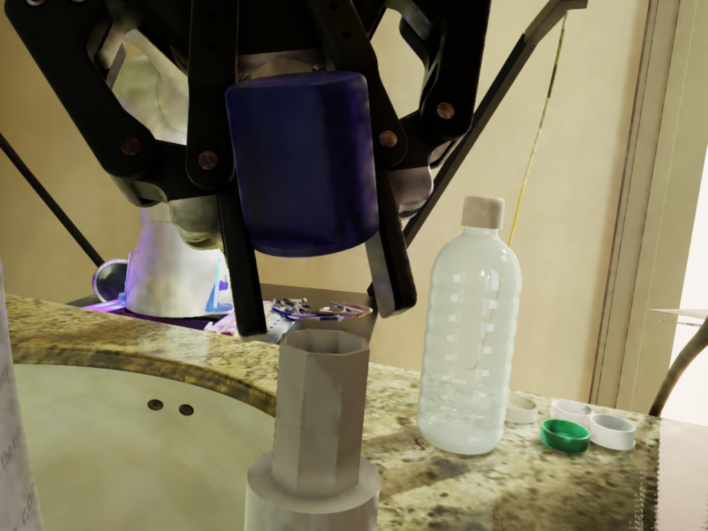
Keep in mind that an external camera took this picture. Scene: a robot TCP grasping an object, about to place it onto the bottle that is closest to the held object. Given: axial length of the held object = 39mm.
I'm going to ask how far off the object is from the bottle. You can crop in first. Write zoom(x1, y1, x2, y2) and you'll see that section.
zoom(140, 0, 550, 410)
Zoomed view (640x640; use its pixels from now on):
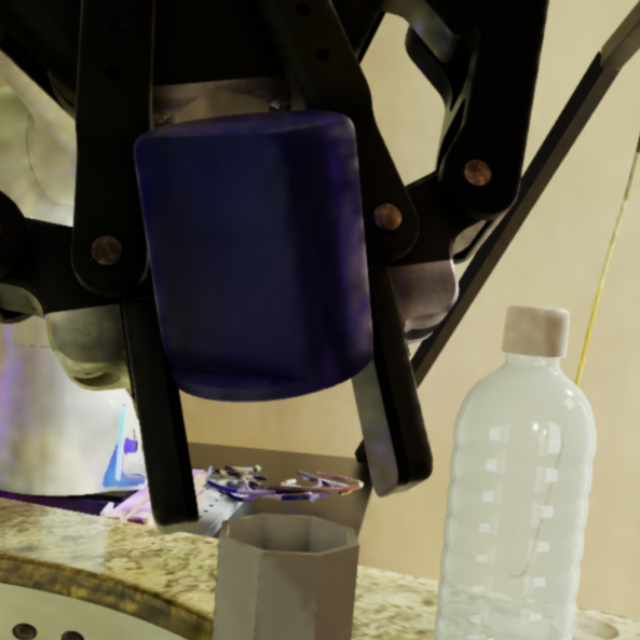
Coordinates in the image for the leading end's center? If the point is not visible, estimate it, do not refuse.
(271, 360)
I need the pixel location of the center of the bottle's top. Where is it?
(289, 532)
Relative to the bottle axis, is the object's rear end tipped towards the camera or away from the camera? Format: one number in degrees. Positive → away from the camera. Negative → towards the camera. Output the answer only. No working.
-17
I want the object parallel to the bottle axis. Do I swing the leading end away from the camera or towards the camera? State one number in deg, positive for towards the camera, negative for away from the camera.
17
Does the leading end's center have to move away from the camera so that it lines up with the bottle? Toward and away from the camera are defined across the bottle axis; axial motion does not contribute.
no
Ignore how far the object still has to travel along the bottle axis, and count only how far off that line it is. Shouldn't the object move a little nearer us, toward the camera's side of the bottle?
Yes
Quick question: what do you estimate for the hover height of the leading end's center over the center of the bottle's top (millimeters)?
27 mm
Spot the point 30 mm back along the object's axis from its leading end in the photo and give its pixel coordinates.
(249, 181)
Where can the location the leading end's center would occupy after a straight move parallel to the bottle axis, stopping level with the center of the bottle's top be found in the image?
(260, 512)
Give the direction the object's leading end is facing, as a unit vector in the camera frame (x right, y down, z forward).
[0.08, 0.90, 0.42]
